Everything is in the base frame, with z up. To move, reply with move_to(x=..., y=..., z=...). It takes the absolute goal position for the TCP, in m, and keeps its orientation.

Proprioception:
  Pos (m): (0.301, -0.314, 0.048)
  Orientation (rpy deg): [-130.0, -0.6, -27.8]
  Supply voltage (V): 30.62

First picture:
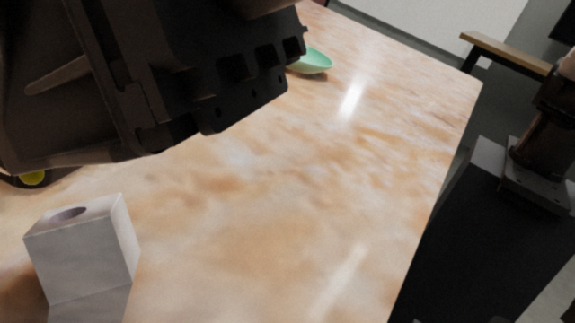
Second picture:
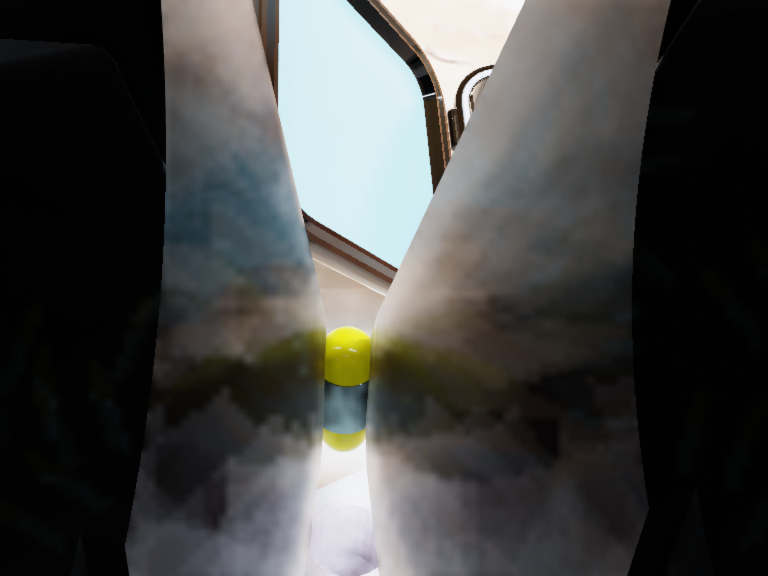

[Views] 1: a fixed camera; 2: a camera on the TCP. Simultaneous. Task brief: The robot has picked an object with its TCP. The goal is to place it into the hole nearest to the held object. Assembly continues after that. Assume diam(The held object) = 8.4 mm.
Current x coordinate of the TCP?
0.301
